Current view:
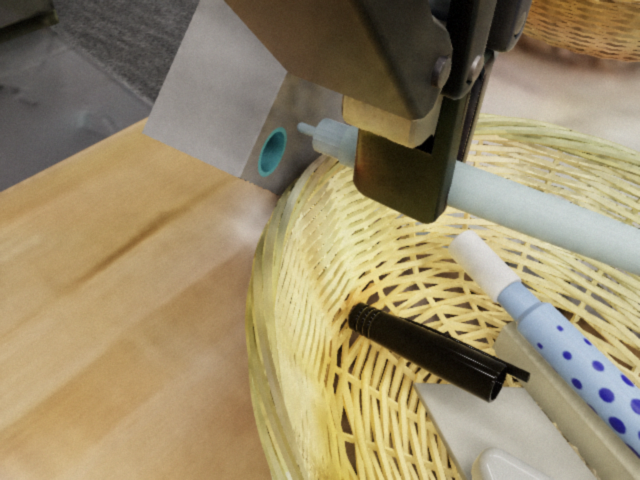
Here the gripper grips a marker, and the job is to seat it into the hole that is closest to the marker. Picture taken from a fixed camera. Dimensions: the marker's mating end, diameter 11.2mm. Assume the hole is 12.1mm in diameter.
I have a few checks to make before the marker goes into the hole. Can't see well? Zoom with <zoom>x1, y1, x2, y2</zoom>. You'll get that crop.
<zoom>220, 20, 410, 210</zoom>
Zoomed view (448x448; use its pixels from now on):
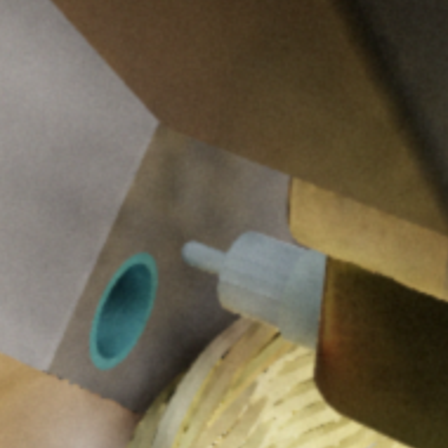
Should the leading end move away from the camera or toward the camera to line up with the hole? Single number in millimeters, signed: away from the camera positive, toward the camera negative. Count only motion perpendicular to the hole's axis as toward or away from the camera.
1
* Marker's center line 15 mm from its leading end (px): (292, 290)
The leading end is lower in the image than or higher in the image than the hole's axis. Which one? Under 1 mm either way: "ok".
Higher
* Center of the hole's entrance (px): (124, 311)
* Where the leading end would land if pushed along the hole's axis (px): (151, 236)
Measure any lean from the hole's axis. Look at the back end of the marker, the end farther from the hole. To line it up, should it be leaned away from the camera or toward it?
Away
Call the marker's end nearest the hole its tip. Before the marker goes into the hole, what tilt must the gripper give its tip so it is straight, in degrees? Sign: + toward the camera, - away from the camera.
+7°
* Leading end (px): (183, 249)
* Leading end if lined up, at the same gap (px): (156, 325)
